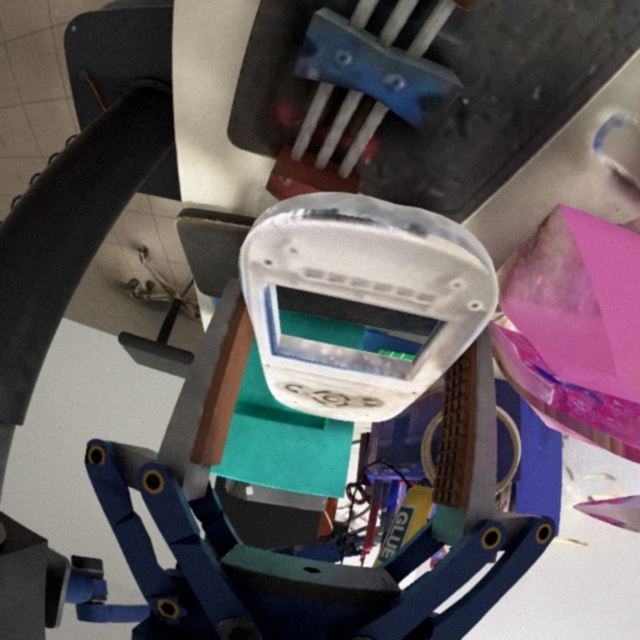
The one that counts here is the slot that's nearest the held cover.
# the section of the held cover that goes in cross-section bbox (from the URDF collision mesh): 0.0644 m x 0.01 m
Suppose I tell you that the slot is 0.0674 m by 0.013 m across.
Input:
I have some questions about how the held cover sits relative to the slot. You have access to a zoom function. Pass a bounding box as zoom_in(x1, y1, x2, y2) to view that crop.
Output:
zoom_in(100, 130, 460, 490)
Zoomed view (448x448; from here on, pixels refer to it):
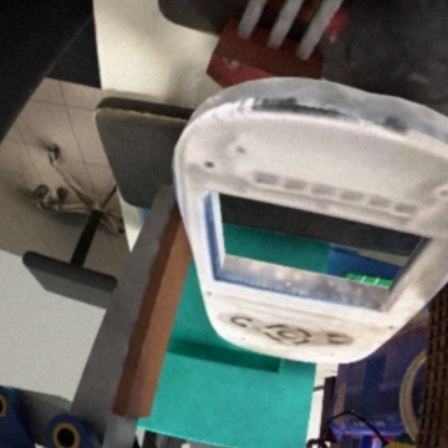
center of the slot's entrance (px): [210, 347]
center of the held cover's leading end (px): [287, 349]
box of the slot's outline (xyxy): [136, 318, 287, 374]
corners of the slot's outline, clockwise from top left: [143, 318], [287, 346], [282, 374], [136, 345]
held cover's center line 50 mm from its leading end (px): [303, 304]
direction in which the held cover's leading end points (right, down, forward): [-0.07, 0.55, 0.83]
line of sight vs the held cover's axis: 18°
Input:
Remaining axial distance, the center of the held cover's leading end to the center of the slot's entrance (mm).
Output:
Unclear from nearly end-on: about 0 to 19 mm. A side view would settle it.
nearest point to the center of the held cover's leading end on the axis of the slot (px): [210, 345]
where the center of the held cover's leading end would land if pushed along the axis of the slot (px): [286, 351]
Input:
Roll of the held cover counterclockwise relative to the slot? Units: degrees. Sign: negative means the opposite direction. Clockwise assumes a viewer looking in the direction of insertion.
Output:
-2
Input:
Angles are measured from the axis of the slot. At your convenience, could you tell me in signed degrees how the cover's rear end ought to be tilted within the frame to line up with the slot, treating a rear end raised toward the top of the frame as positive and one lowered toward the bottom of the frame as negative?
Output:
-6°
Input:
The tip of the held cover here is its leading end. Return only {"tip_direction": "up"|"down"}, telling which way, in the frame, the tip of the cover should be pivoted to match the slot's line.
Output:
{"tip_direction": "up"}
